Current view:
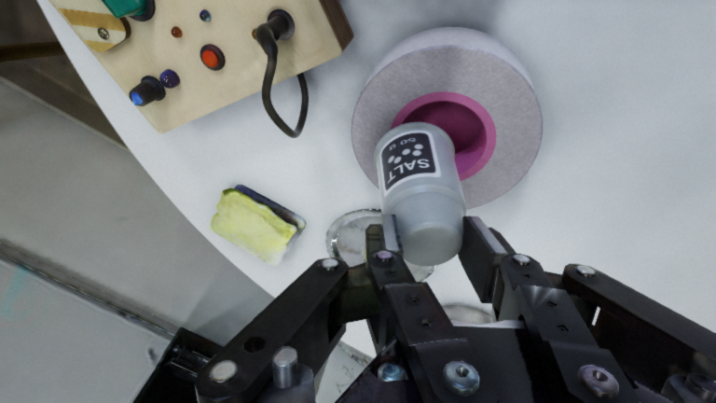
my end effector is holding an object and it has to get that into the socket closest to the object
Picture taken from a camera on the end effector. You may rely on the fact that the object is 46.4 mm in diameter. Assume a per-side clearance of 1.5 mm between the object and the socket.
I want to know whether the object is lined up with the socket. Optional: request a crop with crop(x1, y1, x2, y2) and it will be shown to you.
crop(290, 80, 520, 310)
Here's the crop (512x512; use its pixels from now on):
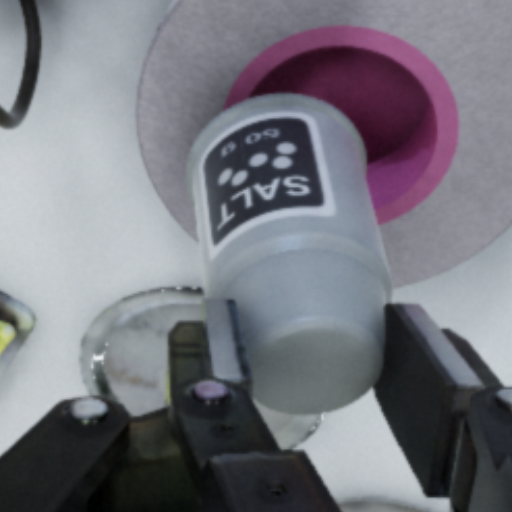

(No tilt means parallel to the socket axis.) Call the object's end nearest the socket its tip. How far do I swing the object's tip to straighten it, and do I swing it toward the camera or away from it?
2°, away from the camera

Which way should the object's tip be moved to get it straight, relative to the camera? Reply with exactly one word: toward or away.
away

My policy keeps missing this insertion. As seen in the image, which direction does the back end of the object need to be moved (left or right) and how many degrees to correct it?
Left, 11 degrees

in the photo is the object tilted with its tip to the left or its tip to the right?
left

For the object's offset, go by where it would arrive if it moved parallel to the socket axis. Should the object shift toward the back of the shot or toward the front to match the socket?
Toward the front

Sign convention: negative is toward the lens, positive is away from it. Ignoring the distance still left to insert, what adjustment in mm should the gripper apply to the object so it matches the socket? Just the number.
-8
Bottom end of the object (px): (274, 169)
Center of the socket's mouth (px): (335, 137)
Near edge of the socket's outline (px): (350, 46)
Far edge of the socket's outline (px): (323, 216)
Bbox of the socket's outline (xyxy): [240, 46, 437, 216]
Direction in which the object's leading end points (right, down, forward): [0.01, -0.66, 0.75]
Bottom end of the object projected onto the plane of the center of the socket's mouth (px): (276, 158)
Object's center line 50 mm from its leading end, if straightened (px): (252, 293)
